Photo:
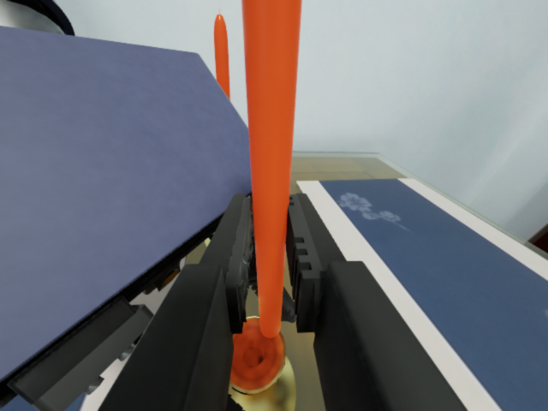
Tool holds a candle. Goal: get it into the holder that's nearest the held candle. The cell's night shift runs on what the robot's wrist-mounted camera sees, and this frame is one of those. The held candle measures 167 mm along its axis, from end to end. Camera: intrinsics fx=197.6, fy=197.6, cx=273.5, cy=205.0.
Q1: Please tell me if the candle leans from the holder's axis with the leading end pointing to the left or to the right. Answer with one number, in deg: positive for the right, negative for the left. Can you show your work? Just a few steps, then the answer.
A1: Leading end at [270, 327]
50 mm back along its center line: [270, 275]
If it were straight, that would be at [279, 273]
The difference has a component of 8.8 px to the left
At about 2.35 px/mm, that's 8.8 / 2.35 = 3.7 mm
Its back end leans asin(3.7 / 50) = 4° that way, so its leading end points to the right
Final answer: +4
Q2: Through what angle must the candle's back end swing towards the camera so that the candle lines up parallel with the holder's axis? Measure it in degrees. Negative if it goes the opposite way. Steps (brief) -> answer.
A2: Leading end at [270, 327]
50 mm back along its center line: [270, 275]
If it were straight, that would be at [279, 273]
The difference has a component of 3.0 px nearer to the camera
At about 2.02 px/mm, that's 3.0 / 2.02 = 1.5 mm
Its back end leans asin(1.5 / 50) = 2° that way, so its leading end points further from the camera
Final answer: -2
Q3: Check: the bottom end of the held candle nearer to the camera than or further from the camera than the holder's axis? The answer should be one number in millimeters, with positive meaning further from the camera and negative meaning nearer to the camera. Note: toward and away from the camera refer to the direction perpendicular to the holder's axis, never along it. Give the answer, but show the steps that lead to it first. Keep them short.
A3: Leading end at [270, 327], holder at [253, 349]
Gap along the axis ≈ 0.5 mm
Pushed straight in, it lands at [270, 327]
Its miss has a component of 23.9 px further from the camera
Scale that way ≈ 2.04 px/mm
Offset = 23.9 / 2.04 = 11.7 mm
Final answer: +11.7
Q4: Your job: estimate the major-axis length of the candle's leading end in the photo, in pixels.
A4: 22 px
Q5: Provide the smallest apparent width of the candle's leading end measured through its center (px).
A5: 20 px
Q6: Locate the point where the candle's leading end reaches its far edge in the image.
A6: [271, 316]
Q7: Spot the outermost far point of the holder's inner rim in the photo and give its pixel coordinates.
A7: [258, 319]
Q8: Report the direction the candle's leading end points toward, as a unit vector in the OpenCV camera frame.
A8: [-0.01, 0.80, 0.59]
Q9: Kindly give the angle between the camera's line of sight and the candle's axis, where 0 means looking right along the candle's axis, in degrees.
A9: 22°
